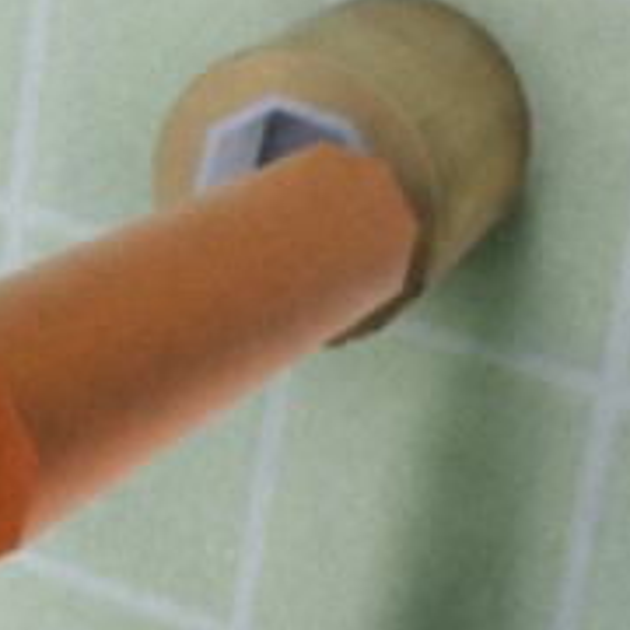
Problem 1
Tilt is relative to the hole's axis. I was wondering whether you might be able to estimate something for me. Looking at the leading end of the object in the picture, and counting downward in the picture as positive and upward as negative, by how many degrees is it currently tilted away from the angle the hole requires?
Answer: +5.0°
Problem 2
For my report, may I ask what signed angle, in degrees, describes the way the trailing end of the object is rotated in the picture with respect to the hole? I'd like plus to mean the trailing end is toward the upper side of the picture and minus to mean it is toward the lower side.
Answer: +5.0°
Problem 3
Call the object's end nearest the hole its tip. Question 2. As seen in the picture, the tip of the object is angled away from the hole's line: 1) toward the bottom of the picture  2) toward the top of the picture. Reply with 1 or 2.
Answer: 1
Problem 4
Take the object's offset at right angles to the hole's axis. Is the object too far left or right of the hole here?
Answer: right
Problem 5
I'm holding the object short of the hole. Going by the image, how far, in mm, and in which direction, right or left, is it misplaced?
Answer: 8.5 mm, right
